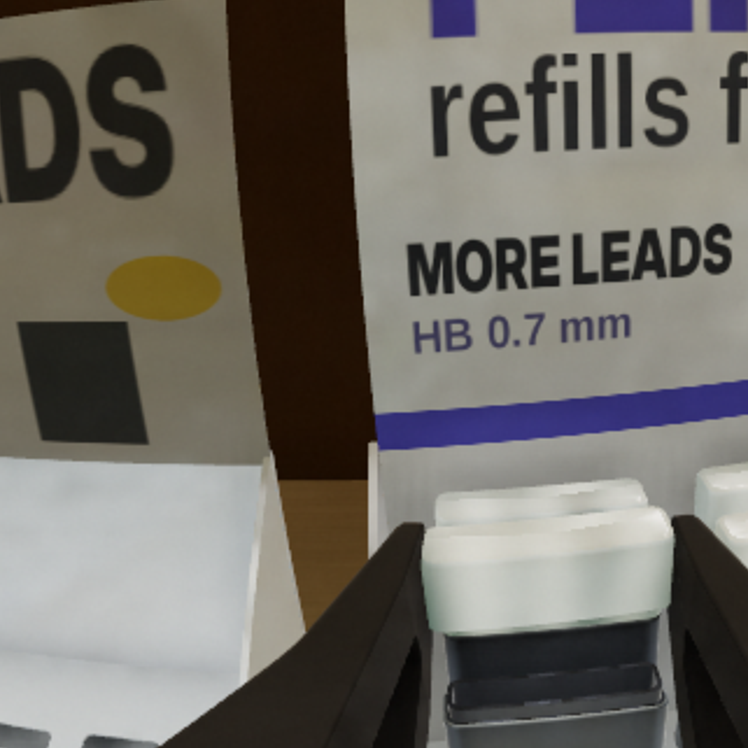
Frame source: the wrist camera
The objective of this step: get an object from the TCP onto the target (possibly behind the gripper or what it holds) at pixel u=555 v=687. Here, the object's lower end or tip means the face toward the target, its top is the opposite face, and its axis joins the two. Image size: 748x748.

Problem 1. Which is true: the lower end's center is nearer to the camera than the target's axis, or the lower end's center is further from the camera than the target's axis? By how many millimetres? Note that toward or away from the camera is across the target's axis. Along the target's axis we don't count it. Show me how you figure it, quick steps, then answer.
Lower end at (549, 604), target at (555, 687)
Gap along the axis ≈ 15.9 mm
Pushed straight on, it lands at (551, 687)
Its miss has a component of 0.4 px nearer to the camera
Scale that way ≈ 4.73 px/mm
Offset = 0.4 / 4.73 = 0.1 mm
Answer: Nearer, 0.1 mm
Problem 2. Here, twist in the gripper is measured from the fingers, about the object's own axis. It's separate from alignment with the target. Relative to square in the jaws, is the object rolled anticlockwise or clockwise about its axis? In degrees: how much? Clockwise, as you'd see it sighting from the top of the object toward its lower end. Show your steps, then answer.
Across its lower end, its midline runs from (428, 615) to (668, 589)
Square in the fingers, that would run from (428, 606) to (670, 597)
So it's rolled about 6° anticlockwise
Answer: Anticlockwise, 6 degrees
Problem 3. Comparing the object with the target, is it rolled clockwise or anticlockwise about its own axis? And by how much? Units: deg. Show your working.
Across its lower end, its midline runs from (428, 615) to (668, 589)
Matched to the target, that would run from (428, 614) to (668, 590)
So it's rolled about 1° anticlockwise
Answer: Anticlockwise, 1 degree
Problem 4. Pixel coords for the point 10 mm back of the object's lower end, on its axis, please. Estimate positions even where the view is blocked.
(547, 546)
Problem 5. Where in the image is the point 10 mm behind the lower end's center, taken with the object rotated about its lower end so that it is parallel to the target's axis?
(548, 544)
